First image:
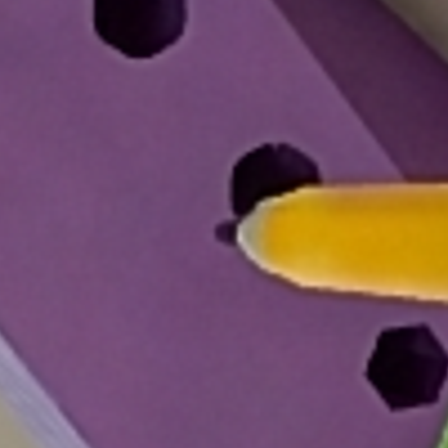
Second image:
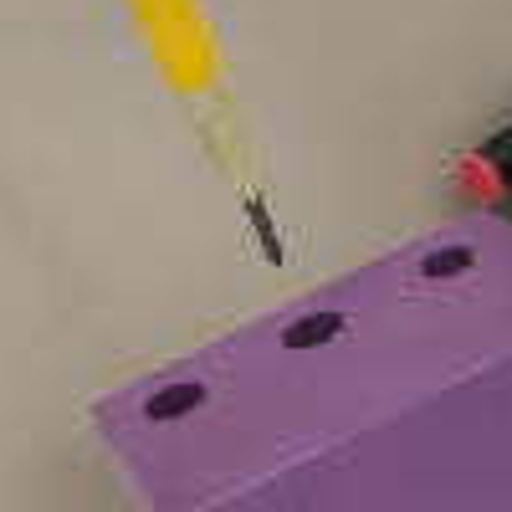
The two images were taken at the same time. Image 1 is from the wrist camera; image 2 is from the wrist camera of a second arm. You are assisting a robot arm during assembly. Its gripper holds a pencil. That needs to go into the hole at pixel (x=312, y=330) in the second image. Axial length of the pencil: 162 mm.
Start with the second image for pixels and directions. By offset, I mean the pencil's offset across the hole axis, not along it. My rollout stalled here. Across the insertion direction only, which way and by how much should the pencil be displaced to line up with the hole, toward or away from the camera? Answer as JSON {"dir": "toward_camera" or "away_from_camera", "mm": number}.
{"dir": "away_from_camera", "mm": 9.1}
